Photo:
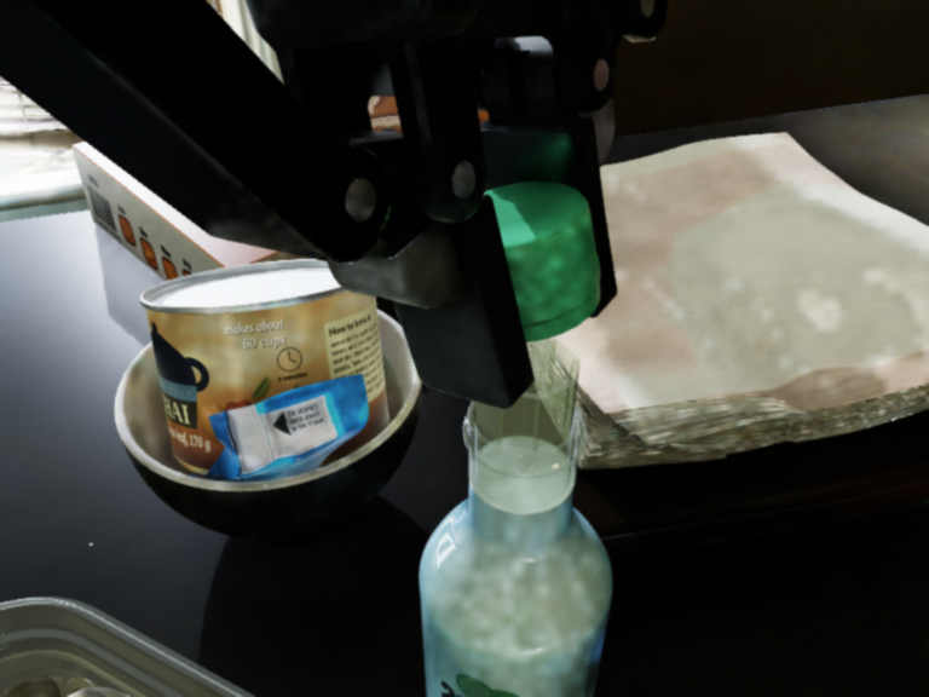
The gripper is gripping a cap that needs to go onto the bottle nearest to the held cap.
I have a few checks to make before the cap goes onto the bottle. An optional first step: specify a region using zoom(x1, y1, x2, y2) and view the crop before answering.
zoom(390, 170, 720, 500)
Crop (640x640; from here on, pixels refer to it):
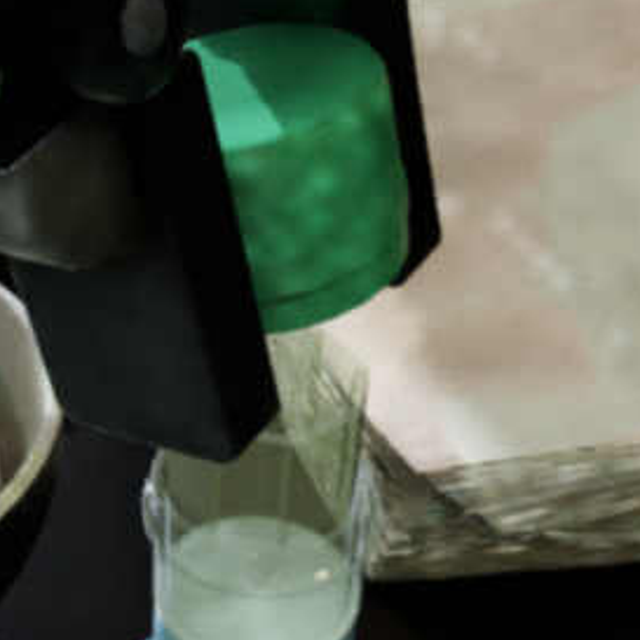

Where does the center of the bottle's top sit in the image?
(269, 377)

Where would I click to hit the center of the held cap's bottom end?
(275, 257)

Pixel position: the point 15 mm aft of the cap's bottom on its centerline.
(247, 117)

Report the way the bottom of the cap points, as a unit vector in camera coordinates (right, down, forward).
[0.21, 0.80, 0.57]

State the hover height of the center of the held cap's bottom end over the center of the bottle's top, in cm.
1.63 cm

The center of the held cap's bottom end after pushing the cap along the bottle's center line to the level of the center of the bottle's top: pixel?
(267, 391)

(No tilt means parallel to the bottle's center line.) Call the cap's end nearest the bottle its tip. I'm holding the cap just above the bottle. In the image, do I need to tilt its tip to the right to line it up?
No

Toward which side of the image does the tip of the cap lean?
Right

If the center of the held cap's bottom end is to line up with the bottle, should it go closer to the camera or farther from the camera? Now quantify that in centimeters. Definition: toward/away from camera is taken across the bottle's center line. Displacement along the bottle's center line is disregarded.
Farther, 0.22 cm

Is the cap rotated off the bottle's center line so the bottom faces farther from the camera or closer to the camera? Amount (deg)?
Closer, 1°
